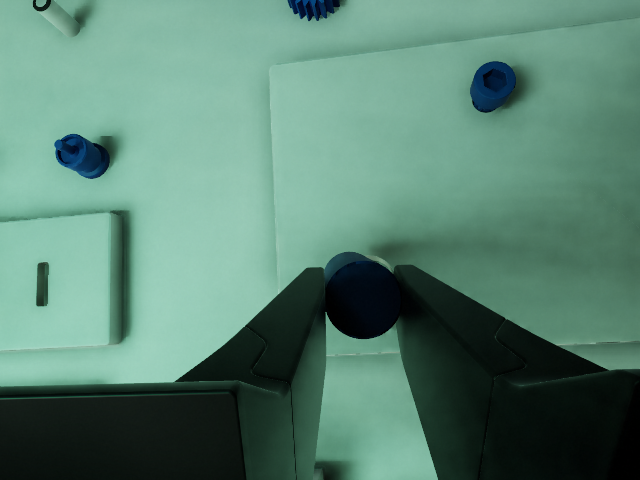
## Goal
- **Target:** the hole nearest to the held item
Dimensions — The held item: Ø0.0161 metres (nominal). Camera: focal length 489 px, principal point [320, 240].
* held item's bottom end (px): [349, 278]
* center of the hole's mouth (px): [369, 280]
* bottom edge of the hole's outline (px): [369, 306]
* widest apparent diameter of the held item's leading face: 53 px
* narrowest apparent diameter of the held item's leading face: 52 px
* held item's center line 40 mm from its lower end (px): [360, 294]
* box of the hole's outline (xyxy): [344, 255, 395, 306]
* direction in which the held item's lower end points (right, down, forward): [0.00, -0.02, 1.00]
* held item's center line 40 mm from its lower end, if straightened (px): [334, 265]
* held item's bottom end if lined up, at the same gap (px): [367, 277]
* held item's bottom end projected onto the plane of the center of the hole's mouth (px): [353, 281]
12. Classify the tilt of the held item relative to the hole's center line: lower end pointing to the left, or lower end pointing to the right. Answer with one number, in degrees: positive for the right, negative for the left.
-8.2
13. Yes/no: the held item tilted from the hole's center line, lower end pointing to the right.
no
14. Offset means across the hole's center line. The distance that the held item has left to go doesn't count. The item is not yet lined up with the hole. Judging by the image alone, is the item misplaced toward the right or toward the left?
Toward the left
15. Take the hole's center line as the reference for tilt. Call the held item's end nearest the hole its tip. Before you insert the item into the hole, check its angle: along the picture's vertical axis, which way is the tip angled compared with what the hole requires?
Up
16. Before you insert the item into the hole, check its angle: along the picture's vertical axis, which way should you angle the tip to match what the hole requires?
Down
